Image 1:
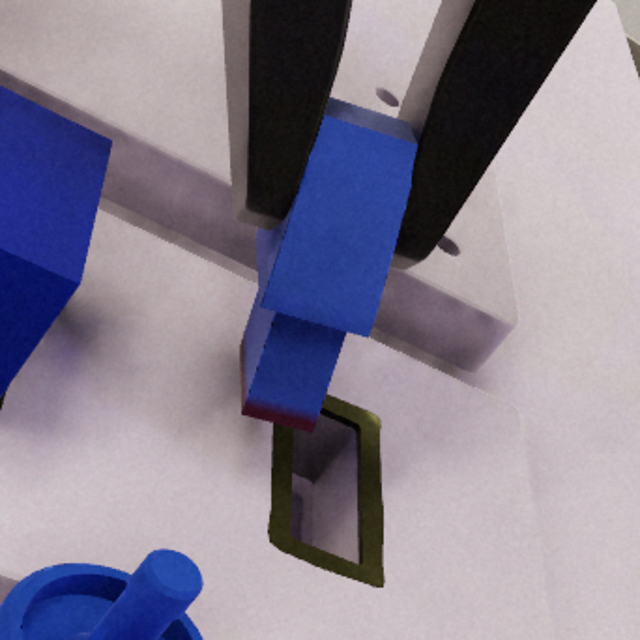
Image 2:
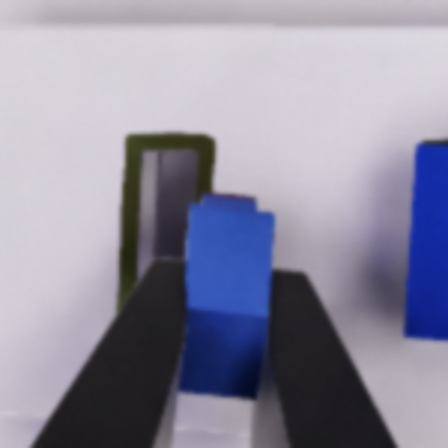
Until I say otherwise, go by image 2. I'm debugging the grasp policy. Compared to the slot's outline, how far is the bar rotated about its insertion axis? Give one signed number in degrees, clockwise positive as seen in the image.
4.9°
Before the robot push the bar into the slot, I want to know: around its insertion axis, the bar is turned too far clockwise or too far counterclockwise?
Too far clockwise
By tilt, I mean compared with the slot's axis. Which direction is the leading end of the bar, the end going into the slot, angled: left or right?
left
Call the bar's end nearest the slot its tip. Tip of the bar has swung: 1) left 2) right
1
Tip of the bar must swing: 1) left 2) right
2
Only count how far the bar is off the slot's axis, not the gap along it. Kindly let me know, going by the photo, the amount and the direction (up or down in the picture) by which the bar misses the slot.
Down, 4 mm
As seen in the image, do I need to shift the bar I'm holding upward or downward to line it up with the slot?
upward
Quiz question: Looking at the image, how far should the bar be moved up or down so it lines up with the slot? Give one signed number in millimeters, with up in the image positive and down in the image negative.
+4 mm
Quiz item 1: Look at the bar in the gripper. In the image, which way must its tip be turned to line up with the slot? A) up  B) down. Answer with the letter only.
B
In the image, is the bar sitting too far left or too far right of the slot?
Right
